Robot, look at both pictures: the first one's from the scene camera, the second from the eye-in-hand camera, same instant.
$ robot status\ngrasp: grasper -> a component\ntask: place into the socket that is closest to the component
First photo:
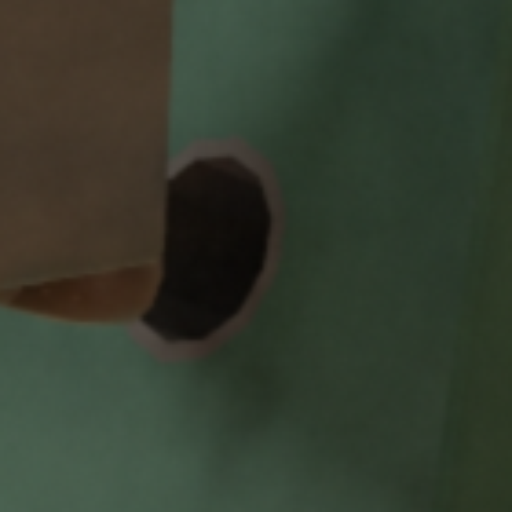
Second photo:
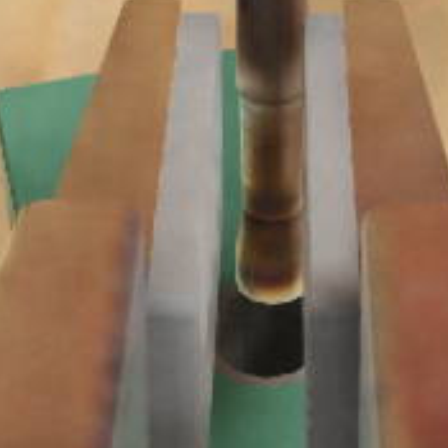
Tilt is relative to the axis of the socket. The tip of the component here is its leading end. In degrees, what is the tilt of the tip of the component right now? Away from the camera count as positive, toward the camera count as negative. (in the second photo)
-13°

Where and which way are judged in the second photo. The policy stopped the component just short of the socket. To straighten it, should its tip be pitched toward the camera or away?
Its tip should be pitched away from the camera.

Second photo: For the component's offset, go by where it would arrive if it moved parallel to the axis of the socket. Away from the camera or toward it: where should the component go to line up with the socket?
Toward it
